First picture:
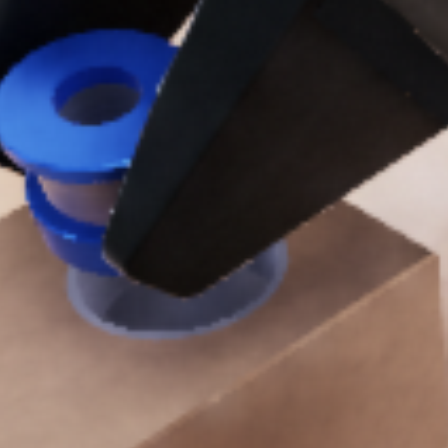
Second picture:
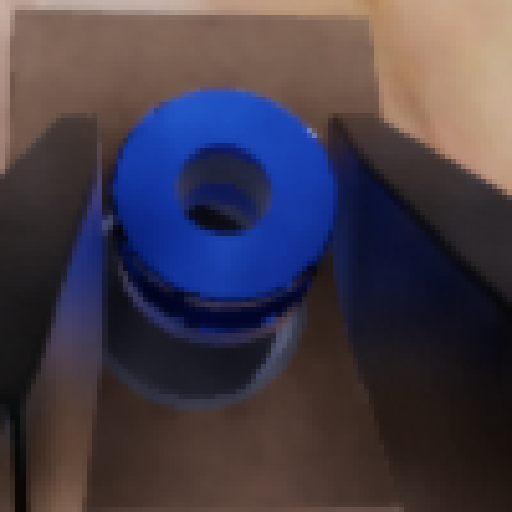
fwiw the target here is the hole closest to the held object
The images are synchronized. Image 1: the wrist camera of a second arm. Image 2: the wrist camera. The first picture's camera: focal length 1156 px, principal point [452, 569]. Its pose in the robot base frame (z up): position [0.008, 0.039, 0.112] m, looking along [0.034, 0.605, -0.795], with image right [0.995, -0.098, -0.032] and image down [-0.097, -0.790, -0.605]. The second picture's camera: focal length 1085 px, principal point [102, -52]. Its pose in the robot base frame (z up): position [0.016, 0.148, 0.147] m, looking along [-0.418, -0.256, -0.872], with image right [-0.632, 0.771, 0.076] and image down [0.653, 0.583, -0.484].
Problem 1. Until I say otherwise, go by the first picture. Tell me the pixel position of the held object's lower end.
[135, 207]
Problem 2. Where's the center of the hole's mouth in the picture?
[177, 265]
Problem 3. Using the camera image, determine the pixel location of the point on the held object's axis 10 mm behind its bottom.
[109, 130]
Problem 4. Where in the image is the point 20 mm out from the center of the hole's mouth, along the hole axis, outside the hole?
[132, 99]
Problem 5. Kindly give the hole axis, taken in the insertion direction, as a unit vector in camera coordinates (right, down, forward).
[0.03, 0.61, 0.80]
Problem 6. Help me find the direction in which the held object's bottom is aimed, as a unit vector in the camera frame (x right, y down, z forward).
[0.02, 0.49, 0.87]
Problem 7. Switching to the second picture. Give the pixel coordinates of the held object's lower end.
[215, 242]
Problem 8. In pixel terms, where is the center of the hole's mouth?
[191, 283]
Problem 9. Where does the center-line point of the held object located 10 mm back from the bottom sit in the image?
[221, 205]
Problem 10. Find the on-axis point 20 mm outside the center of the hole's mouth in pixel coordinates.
[225, 235]
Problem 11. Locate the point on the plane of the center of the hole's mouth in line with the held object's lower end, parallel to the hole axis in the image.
[202, 261]
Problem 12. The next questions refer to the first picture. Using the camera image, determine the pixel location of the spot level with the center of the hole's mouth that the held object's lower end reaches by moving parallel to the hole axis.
[154, 270]
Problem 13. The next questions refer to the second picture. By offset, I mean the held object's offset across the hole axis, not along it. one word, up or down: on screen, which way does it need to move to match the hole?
down
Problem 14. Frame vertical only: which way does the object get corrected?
Toward the bottom
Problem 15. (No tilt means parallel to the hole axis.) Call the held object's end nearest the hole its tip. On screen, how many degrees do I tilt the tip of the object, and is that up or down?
5°, up
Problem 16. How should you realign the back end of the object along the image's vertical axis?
Tilt it down
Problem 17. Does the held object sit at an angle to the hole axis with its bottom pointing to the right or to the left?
Right
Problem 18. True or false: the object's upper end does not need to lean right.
false
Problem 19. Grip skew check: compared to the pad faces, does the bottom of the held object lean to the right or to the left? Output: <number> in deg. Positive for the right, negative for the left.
1
